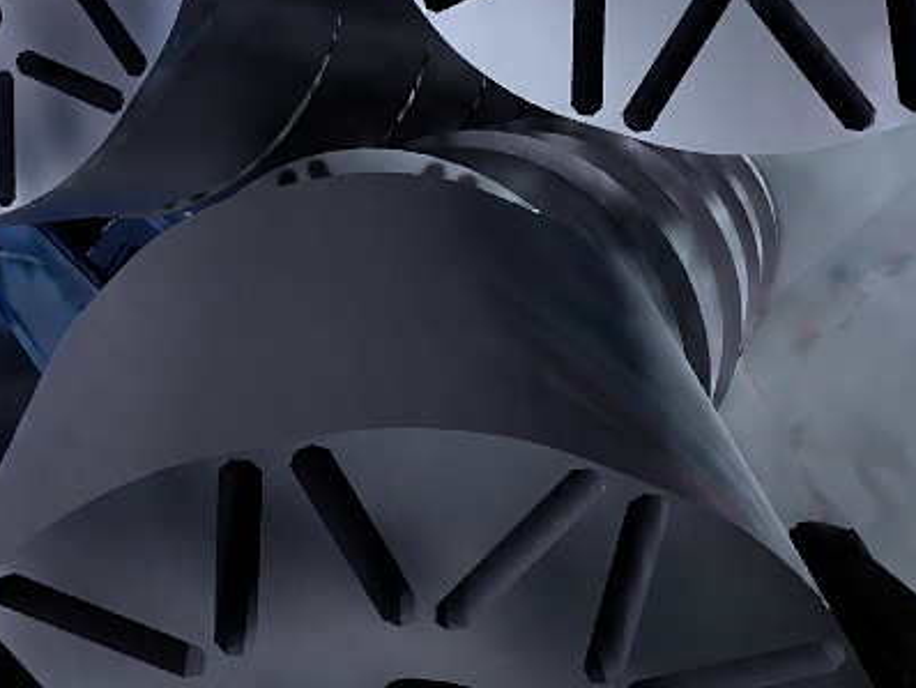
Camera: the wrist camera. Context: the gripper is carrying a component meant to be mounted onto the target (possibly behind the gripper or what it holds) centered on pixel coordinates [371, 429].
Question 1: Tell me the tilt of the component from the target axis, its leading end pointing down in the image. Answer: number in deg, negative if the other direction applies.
-21.2
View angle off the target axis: 25.7°
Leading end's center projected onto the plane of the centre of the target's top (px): [432, 433]
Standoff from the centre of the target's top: 23.0 mm

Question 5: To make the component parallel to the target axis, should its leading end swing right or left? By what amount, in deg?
Right, 21.4°

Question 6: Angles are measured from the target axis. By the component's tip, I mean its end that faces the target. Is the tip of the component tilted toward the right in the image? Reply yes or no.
no
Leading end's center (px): [368, 488]
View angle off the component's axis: 39.1°
